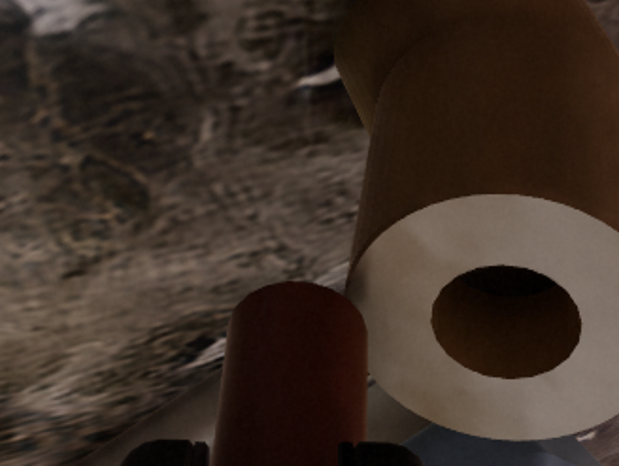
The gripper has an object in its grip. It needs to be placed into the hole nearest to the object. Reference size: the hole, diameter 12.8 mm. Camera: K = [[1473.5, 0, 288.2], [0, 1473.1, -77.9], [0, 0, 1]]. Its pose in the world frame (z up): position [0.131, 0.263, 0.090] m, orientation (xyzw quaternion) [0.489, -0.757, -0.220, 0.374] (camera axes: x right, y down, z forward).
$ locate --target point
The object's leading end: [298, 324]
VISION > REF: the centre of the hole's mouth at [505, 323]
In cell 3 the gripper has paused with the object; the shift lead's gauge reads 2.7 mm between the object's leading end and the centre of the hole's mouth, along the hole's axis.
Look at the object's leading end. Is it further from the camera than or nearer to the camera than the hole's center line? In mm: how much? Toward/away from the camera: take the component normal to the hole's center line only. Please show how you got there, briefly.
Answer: Leading end at [298, 324], hole at [505, 323]
Gap along the axis ≈ 2.7 mm
Pushed straight in, it lands at [302, 303]
Its miss has a component of 9.0 px further from the camera
Scale that way ≈ 8.74 px/mm
Offset = 9.0 / 8.74 = 1.0 mm
Answer: 1.0 mm further

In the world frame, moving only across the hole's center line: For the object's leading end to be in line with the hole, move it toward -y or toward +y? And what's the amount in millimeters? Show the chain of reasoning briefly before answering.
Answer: Move to the right ≈ 17.6 mm, along [-0.22, -0.84, 0.49]
Move further from the camera ≈ -1.0 mm, along [-0.86, 0.40, 0.30]
y: 17.6 × -0.84 + -1.0 × 0.4 = -15.2 mm
Answer: 15.2 mm -y

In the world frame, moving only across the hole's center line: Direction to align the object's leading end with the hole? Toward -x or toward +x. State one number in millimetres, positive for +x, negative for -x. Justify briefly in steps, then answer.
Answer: Move to the right ≈ 17.6 mm, along [-0.22, -0.84, 0.49]
Move further from the camera ≈ -1.0 mm, along [-0.86, 0.40, 0.30]
x: 17.6 × -0.22 + -1.0 × -0.86 = -3.0 mm
Answer: -3.0

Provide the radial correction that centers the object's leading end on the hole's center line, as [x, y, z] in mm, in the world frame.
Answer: [-3.0, -15.2, 8.4]

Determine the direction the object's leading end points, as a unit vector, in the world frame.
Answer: [-0.42, -0.28, -0.86]

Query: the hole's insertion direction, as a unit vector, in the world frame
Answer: [-0.45, -0.36, -0.82]

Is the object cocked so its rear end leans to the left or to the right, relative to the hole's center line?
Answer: right

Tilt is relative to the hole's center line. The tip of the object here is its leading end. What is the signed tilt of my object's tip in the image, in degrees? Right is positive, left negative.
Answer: -6°

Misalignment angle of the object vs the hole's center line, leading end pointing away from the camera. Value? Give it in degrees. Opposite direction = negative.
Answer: -1

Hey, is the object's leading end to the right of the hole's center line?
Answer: no

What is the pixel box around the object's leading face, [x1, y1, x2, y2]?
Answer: [229, 271, 366, 374]

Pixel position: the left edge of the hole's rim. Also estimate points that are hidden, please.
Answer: [430, 312]

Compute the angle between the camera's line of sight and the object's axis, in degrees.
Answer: 44

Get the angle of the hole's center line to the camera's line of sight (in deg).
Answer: 43

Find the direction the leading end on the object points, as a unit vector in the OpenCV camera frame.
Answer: [0.05, -0.48, 0.88]

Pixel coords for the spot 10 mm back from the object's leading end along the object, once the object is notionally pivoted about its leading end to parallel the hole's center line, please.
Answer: [280, 411]

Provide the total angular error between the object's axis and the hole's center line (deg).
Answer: 6
